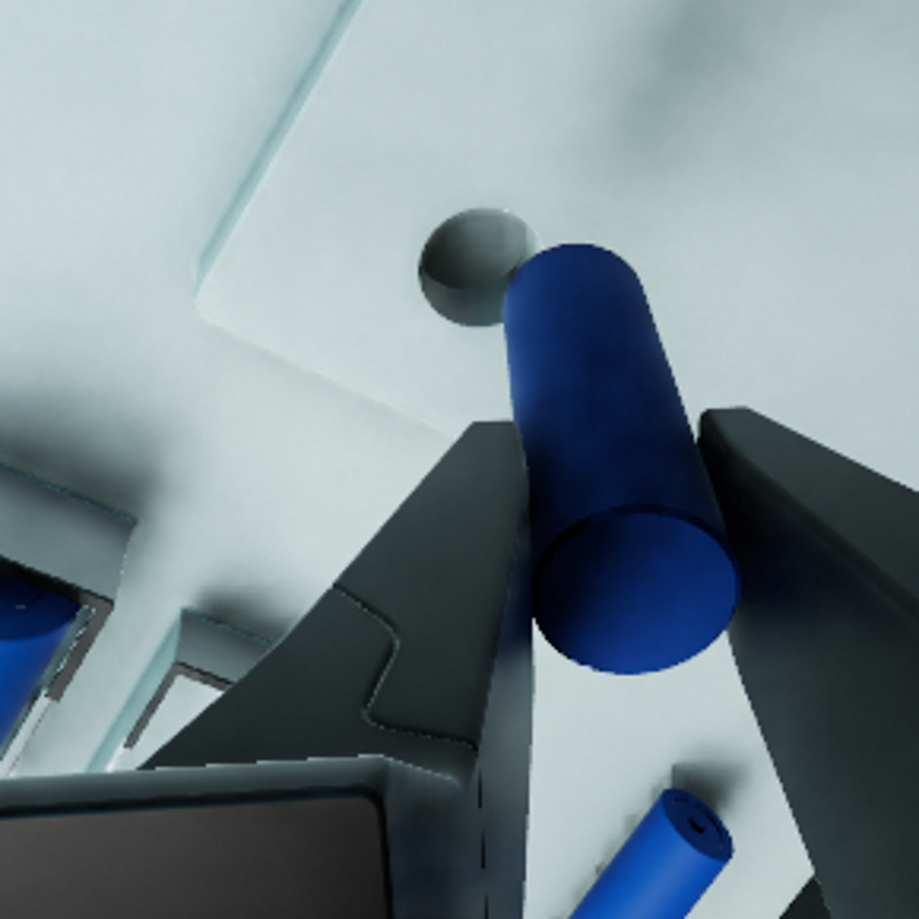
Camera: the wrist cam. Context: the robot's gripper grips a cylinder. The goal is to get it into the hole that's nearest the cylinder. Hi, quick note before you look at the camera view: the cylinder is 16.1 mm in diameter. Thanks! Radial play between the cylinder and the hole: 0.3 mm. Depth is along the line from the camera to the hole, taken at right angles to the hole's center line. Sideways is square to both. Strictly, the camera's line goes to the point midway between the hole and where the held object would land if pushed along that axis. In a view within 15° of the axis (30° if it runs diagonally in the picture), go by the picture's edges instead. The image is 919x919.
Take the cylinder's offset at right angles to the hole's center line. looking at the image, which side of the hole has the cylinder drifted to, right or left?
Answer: right
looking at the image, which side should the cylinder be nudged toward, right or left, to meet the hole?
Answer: left
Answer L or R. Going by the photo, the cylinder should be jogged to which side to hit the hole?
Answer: L
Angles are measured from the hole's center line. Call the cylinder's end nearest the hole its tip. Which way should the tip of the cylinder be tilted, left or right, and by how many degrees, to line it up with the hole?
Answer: Left, 8 degrees
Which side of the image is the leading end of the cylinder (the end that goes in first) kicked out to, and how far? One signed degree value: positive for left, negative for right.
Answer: -8°
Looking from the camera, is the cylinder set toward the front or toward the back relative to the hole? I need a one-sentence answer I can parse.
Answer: It is set toward the front.
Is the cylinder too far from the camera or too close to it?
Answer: Too close to the camera, by 1.5 mm.
